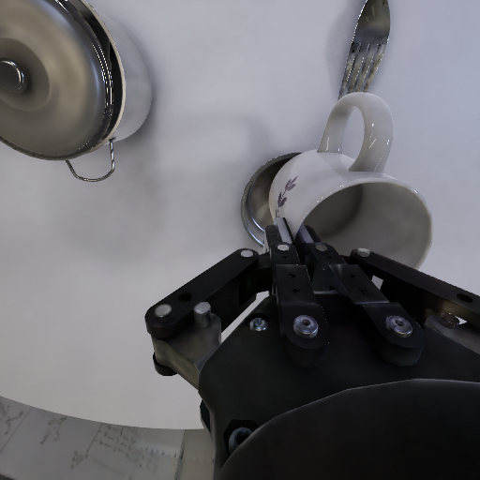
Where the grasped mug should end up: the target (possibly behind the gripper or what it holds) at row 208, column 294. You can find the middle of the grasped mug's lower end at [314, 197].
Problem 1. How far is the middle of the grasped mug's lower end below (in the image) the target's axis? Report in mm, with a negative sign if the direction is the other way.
-10.8
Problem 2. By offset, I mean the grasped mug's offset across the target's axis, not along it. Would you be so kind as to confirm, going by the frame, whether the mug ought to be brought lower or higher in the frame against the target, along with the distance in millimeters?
Lower, 10.8 mm
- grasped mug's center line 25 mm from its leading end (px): [323, 206]
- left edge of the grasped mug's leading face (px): [268, 197]
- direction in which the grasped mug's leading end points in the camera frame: [-0.01, -0.45, 0.89]
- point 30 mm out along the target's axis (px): [301, 221]
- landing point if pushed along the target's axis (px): [314, 197]
